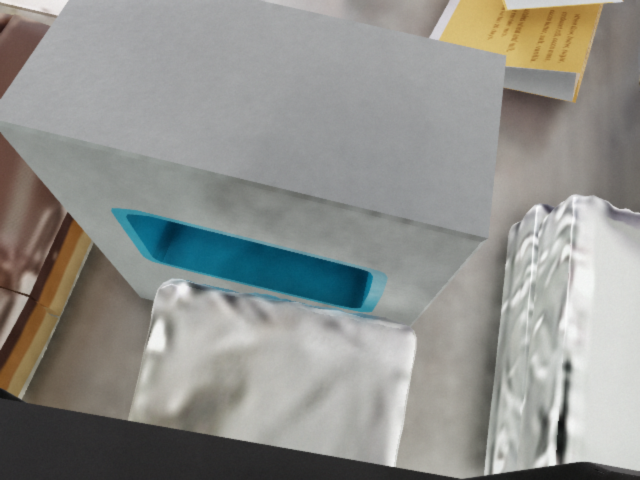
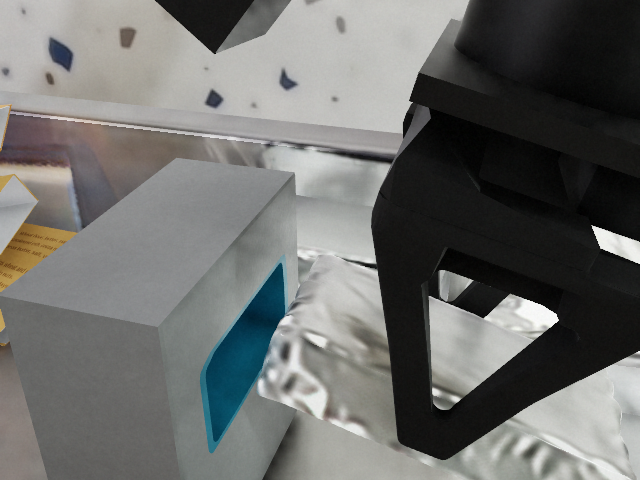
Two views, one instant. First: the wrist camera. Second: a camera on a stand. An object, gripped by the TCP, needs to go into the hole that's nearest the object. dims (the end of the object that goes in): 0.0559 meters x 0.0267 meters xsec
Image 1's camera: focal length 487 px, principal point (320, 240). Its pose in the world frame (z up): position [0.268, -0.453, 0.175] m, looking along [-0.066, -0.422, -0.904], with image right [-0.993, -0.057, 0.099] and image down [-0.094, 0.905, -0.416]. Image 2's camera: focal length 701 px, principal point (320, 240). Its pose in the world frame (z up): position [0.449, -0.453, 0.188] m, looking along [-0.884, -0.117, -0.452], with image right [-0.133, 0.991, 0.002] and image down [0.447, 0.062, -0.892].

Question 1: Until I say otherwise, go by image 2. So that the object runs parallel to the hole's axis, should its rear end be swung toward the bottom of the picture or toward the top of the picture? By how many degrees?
Up, 12 deg
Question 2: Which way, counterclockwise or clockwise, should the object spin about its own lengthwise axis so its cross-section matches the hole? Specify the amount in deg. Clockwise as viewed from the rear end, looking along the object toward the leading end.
Counterclockwise, 8 deg
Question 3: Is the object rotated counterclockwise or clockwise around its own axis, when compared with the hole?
Clockwise
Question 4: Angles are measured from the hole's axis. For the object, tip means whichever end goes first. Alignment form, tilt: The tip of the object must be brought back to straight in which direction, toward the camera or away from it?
The tip must be brought back 14° away from the camera.
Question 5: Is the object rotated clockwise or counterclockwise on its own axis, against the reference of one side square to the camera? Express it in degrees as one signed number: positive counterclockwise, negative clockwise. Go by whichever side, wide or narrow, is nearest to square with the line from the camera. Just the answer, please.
32
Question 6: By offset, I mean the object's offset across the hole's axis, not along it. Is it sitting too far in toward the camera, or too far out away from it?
Too far out away from it
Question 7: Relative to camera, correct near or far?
Near
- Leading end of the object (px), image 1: (292, 298)
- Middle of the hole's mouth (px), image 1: (252, 265)
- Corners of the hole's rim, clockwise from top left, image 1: (120, 209), (377, 272), (359, 312), (153, 260)
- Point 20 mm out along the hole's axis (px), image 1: (226, 344)
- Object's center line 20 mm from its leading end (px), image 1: (274, 386)
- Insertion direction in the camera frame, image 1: [0.23, -0.87, 0.43]
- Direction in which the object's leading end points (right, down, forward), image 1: [0.20, -0.97, 0.13]
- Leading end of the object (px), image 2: (286, 313)
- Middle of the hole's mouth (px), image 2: (251, 345)
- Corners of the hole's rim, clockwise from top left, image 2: (282, 257), (285, 329), (213, 447), (204, 365)
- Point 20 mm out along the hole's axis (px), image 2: (312, 357)
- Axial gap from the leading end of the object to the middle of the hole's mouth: 0.007 m
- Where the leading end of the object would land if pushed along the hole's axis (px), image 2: (265, 309)
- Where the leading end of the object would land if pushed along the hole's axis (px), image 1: (300, 269)
